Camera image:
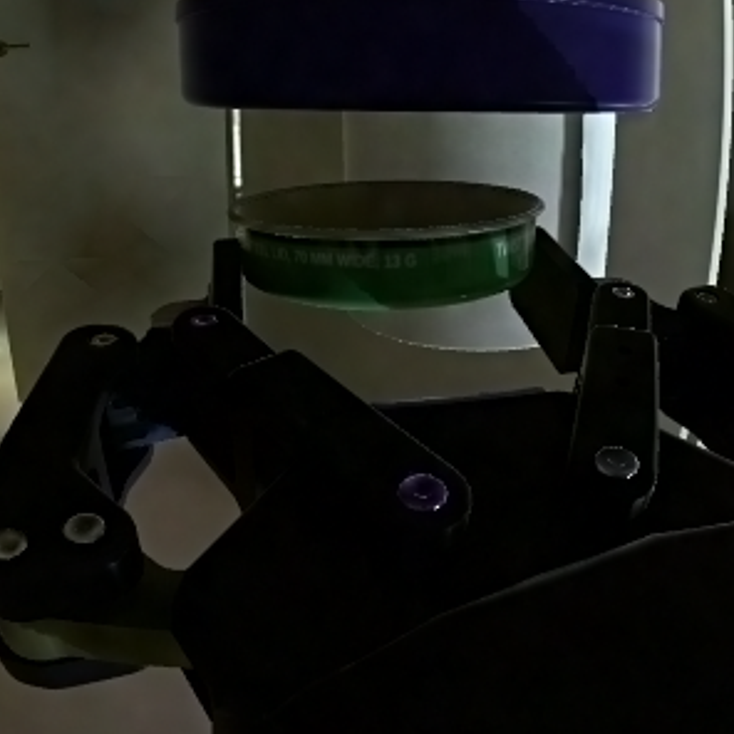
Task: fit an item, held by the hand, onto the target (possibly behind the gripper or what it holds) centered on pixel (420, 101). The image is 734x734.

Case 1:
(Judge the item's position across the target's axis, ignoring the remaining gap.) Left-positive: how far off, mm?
8 mm
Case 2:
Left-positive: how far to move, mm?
-8 mm
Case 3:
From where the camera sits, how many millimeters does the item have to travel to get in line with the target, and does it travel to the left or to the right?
8 mm, to the right
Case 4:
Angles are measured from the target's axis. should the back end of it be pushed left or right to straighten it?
left
